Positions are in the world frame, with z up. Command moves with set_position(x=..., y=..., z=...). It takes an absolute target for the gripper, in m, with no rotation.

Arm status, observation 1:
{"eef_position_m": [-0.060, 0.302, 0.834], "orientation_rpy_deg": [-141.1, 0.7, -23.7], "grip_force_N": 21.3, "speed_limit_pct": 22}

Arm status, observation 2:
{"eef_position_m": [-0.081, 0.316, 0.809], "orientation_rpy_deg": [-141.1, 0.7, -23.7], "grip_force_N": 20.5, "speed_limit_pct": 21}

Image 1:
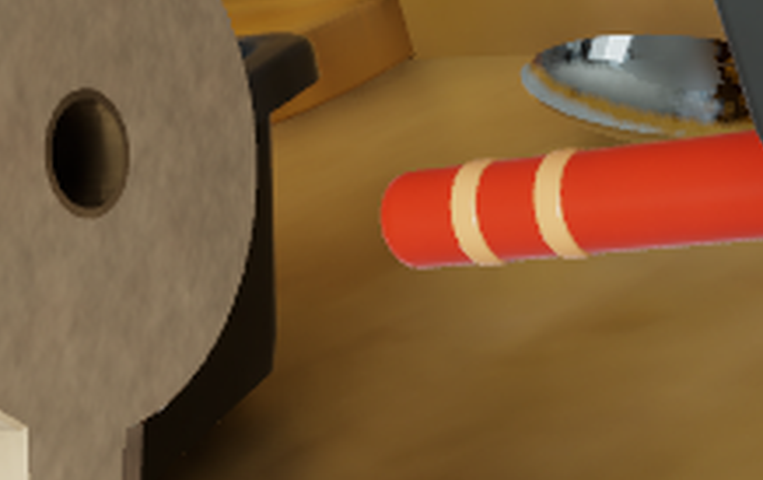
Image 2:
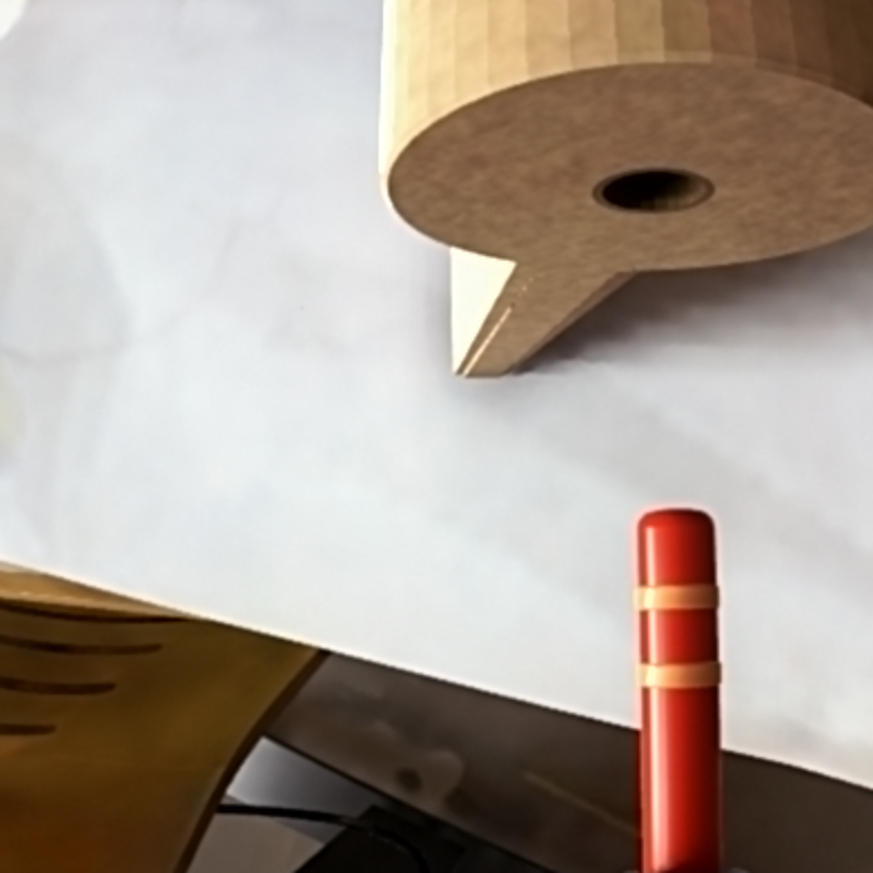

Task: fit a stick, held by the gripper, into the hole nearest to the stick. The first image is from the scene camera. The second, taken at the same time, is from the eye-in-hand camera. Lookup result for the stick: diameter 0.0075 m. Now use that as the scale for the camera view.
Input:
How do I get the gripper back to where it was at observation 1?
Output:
set_position(x=-0.060, y=0.302, z=0.834)
